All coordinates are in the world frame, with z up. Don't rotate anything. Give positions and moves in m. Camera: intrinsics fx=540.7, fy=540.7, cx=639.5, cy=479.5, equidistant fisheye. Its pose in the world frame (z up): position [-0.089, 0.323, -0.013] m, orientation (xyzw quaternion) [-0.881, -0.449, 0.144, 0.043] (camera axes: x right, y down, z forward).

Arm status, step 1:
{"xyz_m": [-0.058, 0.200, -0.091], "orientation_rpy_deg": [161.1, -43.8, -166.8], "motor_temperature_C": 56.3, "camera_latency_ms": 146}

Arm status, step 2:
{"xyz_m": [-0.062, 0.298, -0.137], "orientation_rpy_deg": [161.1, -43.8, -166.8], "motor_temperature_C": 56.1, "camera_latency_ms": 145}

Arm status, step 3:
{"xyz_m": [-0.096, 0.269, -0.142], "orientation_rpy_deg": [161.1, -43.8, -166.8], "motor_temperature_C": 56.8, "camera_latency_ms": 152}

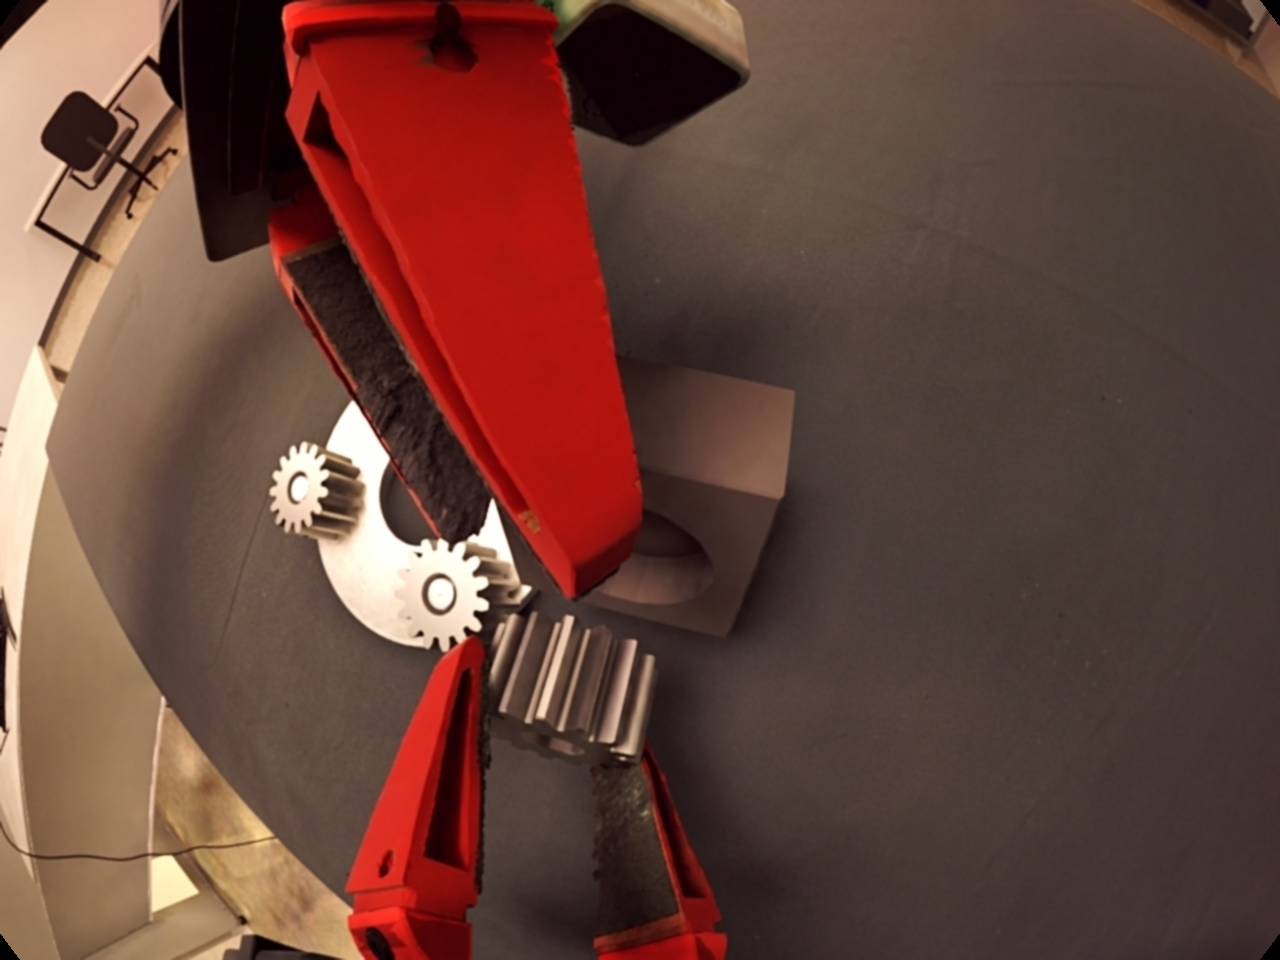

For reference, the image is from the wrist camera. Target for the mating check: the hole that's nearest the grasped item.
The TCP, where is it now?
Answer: [-0.096, 0.269, -0.142]
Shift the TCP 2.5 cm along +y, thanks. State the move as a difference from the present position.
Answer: [0.000, 0.025, 0.000]
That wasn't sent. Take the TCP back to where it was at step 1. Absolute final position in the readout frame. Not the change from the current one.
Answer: [-0.058, 0.200, -0.091]
